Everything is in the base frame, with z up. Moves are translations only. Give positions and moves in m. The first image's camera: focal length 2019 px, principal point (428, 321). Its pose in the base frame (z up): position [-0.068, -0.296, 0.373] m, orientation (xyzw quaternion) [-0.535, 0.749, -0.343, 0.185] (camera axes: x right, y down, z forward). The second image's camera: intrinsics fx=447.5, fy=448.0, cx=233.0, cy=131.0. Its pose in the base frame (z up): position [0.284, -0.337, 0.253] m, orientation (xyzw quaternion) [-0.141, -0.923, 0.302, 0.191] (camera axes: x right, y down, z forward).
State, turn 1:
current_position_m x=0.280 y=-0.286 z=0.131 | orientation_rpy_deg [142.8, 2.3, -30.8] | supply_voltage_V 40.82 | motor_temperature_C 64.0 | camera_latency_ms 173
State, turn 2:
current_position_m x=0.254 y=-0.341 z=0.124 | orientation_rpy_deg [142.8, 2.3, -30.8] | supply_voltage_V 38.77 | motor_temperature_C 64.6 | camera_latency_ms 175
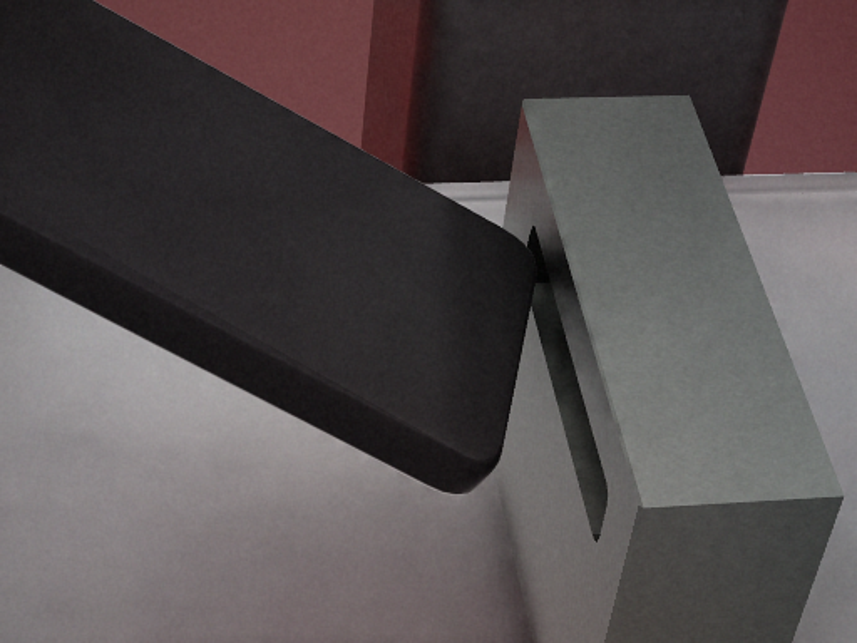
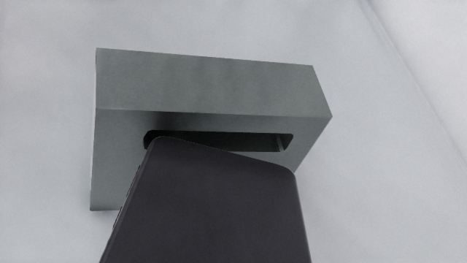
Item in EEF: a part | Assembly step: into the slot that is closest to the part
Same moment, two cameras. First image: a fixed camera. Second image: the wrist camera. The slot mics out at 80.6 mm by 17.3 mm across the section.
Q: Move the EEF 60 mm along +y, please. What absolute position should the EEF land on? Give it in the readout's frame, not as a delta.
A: x=0.254 y=-0.281 z=0.124
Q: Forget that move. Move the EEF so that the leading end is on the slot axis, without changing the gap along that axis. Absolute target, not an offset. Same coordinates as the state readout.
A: x=0.254 y=-0.341 z=0.123
